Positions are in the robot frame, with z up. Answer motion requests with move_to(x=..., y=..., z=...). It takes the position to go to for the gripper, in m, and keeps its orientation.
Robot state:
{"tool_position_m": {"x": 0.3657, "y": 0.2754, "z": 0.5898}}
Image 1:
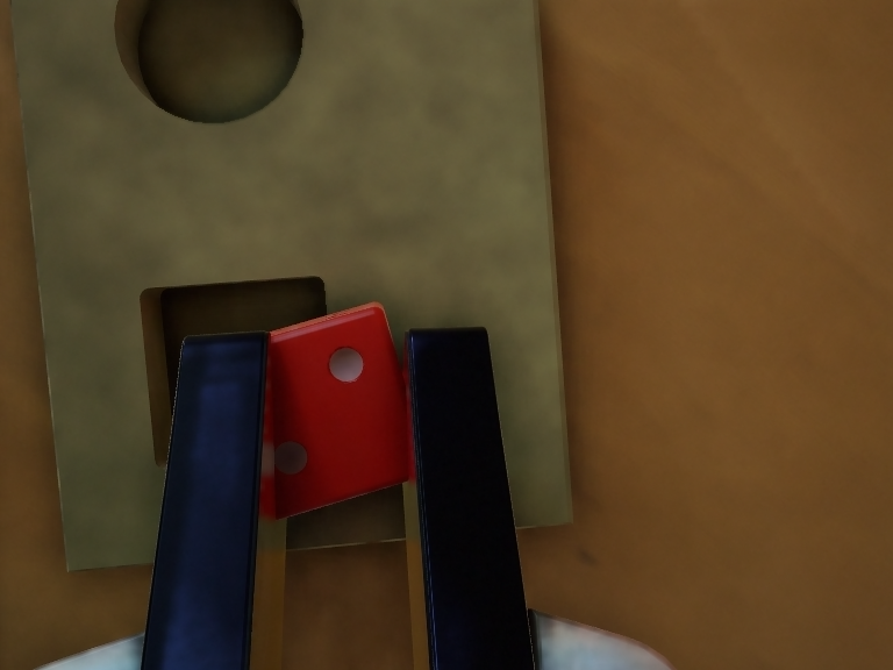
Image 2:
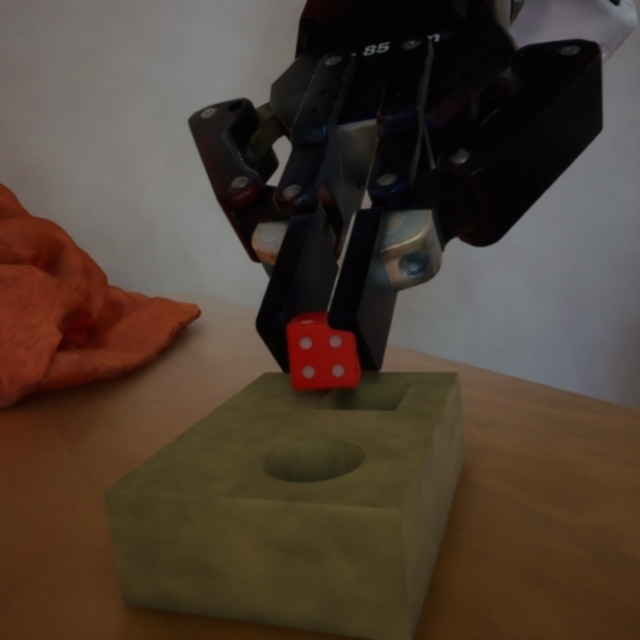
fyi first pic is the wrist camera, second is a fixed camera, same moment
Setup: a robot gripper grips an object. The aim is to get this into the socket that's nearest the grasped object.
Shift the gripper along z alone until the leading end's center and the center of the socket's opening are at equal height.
move_to(x=0.3657, y=0.2754, z=0.5867)
